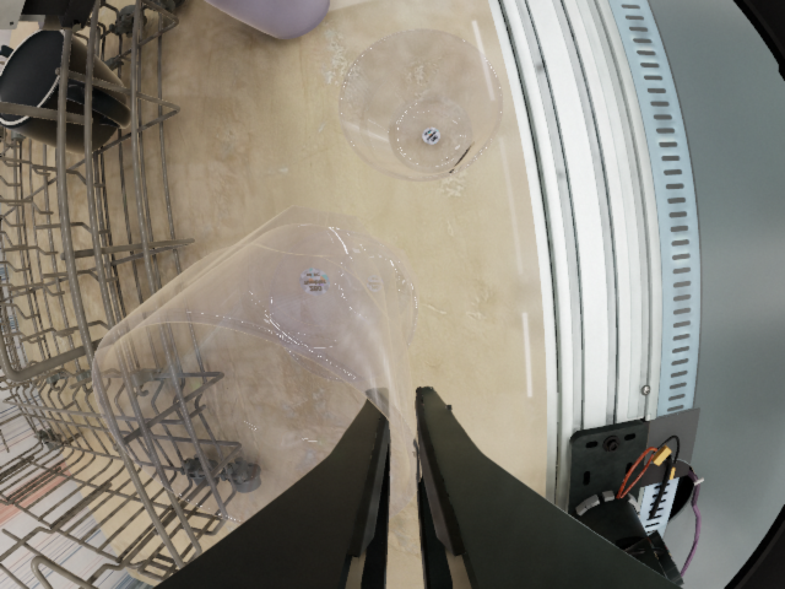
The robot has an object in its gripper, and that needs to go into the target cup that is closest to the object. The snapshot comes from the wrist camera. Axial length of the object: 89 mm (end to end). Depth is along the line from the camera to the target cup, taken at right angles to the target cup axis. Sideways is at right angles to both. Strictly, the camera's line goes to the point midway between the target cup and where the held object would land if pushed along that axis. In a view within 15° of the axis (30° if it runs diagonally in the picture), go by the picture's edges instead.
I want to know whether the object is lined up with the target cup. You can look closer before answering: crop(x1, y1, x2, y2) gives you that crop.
crop(0, 30, 470, 500)
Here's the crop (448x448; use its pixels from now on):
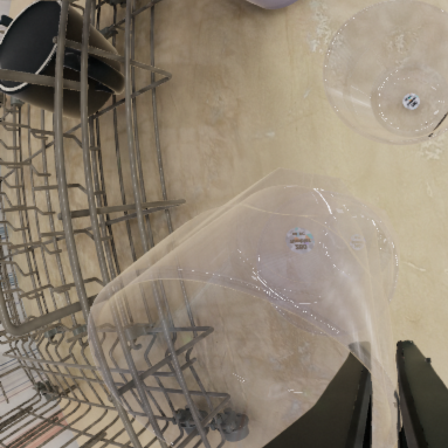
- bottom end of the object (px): (301, 237)
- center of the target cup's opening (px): (322, 267)
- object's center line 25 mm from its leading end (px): (287, 268)
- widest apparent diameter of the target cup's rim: 141 px
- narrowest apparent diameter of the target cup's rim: 130 px
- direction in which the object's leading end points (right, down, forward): [0.04, -0.51, 0.86]
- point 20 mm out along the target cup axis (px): (310, 276)
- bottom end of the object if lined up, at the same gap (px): (295, 287)
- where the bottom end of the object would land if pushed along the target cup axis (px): (328, 225)
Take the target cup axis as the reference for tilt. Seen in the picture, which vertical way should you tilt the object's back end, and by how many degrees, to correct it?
Up, 21°
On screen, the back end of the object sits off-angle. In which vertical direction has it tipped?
Down
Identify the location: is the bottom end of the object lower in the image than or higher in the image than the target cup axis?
higher
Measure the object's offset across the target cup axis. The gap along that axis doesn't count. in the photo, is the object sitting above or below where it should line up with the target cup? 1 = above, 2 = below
1
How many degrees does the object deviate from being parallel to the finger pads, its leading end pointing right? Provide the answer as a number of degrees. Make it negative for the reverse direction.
2
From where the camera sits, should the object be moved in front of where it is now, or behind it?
behind
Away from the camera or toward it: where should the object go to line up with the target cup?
Away from it
